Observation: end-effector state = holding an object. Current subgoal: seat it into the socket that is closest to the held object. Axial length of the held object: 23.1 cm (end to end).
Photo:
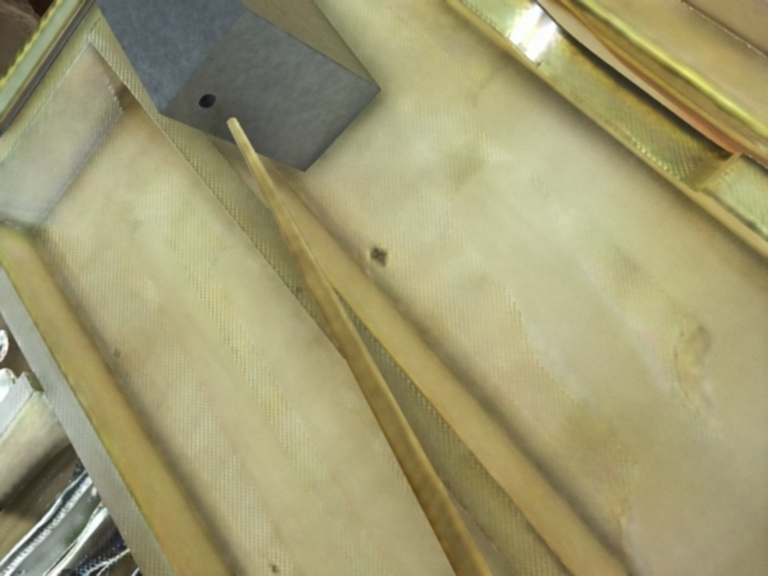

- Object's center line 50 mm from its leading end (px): (299, 248)

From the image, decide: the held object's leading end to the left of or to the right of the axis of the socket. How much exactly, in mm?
Right, 3 mm
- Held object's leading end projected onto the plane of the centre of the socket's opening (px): (218, 99)

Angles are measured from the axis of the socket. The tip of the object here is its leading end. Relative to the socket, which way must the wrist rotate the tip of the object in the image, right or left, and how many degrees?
Left, 3 degrees

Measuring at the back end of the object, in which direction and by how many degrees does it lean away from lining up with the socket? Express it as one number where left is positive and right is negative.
+3°
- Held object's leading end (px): (231, 121)

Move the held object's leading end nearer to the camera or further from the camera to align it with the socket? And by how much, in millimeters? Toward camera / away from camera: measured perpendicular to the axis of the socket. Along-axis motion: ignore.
Nearer, 2 mm

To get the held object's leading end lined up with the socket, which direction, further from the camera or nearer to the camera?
Nearer
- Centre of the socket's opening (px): (207, 101)
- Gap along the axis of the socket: 10 mm
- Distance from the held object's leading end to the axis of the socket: 3 mm
